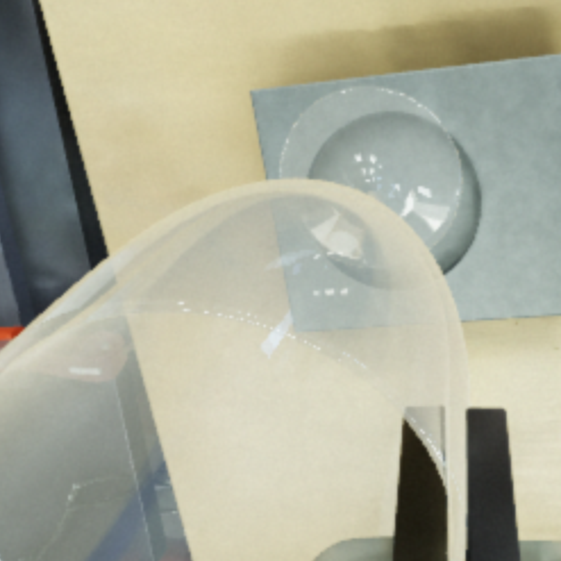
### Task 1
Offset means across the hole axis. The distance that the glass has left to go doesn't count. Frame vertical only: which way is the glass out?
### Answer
Toward the top
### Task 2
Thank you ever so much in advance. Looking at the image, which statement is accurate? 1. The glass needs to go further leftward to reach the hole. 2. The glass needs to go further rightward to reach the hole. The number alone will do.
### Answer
2
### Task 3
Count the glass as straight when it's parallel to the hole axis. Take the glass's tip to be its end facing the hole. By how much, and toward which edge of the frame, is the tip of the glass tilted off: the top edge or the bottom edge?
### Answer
6° toward the top edge
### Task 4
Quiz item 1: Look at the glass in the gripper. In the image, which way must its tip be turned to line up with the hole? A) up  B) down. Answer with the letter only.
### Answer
B
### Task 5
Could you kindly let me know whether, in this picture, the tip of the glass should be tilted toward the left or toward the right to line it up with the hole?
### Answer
The tip should be tilted toward the right.
